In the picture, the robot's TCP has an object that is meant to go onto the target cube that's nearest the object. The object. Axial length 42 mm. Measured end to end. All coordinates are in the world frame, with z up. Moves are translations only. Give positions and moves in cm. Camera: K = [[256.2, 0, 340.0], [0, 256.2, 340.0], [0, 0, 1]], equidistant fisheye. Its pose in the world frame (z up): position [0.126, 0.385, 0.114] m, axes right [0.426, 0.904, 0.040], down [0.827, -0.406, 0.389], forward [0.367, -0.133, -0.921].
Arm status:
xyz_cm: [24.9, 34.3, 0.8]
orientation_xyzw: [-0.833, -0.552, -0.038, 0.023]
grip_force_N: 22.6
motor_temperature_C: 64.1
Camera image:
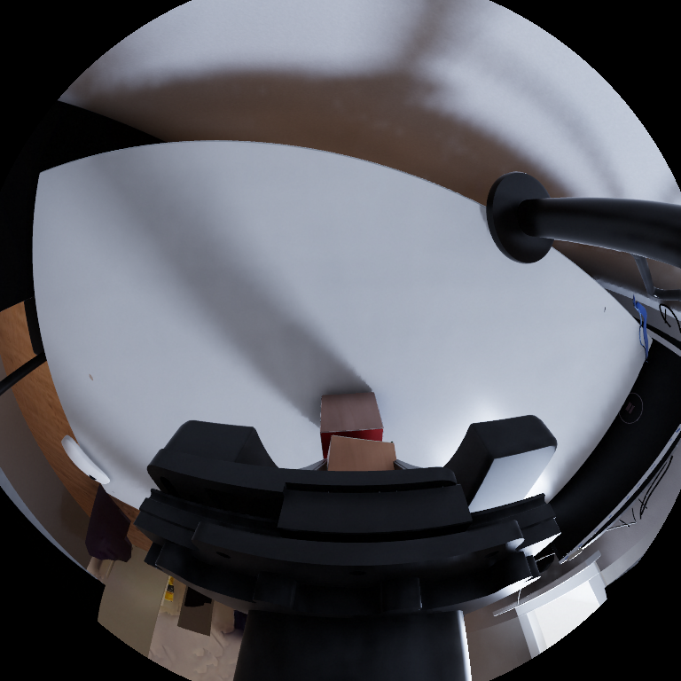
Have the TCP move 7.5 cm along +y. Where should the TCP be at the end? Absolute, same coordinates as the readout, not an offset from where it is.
[24.9, 41.8, 0.8]
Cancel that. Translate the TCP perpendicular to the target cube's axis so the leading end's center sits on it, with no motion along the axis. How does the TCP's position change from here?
[-0.1, -0.3, 0.0]
